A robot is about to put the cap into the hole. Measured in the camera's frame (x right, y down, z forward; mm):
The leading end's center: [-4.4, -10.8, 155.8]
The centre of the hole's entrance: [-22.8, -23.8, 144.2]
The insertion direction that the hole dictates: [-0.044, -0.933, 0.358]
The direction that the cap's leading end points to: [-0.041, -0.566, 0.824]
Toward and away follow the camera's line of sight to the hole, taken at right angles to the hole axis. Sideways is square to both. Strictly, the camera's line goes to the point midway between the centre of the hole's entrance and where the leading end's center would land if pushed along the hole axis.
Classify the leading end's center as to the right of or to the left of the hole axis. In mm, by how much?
19.1 mm right
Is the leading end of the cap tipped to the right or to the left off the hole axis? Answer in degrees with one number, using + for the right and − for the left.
2
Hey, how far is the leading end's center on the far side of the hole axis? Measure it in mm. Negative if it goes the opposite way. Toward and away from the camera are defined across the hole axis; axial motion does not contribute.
14.0
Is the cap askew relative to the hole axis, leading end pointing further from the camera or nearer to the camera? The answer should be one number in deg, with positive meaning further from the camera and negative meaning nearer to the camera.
34
